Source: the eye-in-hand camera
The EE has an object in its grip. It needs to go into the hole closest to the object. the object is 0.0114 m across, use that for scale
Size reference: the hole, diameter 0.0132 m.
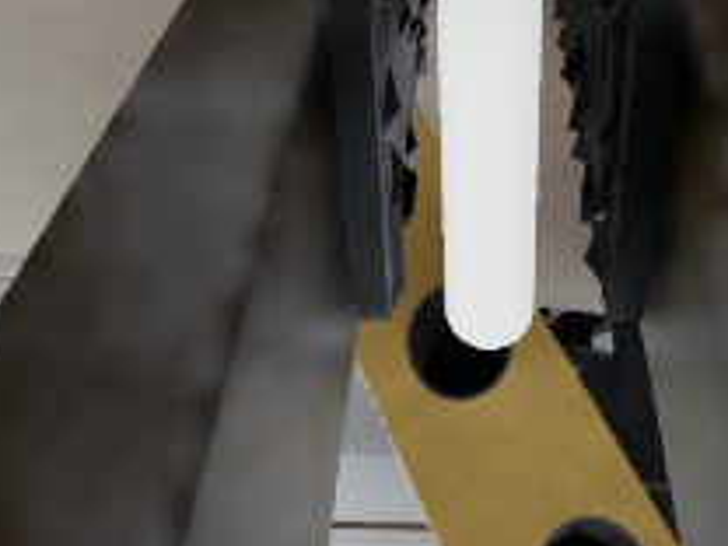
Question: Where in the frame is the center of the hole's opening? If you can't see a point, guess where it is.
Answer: (459, 338)

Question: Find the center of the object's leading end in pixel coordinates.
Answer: (489, 312)

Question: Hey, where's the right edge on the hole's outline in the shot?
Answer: (509, 338)

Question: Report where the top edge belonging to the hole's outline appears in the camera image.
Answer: (460, 285)

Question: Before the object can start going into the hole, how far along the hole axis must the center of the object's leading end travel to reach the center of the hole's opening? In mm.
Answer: Can't tell exactly from nearly end-on: about 0 to 9 mm. A look from the side would help.

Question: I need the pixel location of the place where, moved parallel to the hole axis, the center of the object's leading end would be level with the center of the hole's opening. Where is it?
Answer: (490, 320)

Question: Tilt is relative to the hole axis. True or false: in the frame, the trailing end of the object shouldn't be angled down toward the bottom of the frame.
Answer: False

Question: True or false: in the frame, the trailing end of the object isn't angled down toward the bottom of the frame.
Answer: True

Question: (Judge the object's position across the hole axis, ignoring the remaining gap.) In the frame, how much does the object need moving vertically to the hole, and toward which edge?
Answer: 2 mm, toward the bottom edge
